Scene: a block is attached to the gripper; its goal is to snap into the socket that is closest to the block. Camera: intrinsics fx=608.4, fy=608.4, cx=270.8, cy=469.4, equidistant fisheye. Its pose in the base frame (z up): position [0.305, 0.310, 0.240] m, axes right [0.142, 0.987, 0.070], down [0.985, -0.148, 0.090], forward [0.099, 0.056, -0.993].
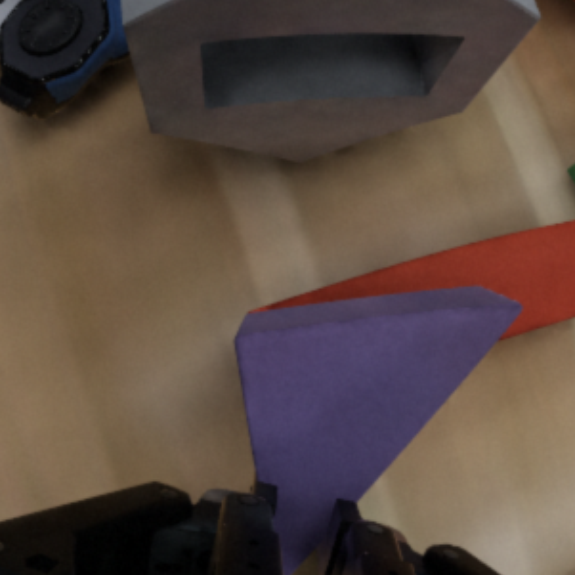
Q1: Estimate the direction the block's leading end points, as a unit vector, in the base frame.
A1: [-0.95, -0.04, 0.30]
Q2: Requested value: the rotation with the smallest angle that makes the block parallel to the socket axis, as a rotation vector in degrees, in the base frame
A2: [0, -17, -2]
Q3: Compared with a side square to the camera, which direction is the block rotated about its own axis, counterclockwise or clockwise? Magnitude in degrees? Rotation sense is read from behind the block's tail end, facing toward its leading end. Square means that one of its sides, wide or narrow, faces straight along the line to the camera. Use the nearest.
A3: 6.3° clockwise
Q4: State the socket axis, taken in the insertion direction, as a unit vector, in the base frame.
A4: [-1.00, 0.00, 0.00]
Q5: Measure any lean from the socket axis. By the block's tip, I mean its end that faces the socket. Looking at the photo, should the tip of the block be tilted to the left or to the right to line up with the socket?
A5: To the left.
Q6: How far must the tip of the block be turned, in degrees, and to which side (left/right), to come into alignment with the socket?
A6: 2.1 degrees, left
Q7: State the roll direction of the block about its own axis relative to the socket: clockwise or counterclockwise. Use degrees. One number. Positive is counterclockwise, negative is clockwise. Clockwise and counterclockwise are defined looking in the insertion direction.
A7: 8.6
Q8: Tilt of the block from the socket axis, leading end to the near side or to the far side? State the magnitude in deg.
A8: 17.3° to the near side
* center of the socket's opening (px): (328, 68)
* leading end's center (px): (372, 305)
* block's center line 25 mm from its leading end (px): (381, 390)
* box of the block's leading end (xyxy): [232, 284, 523, 336]
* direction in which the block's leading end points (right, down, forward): [-0.15, -0.91, -0.39]
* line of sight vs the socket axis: 59.2°
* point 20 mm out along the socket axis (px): (340, 123)
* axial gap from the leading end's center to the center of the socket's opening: 76 mm
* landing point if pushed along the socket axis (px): (328, 68)
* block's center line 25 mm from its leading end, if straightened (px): (385, 394)
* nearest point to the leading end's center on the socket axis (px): (372, 305)
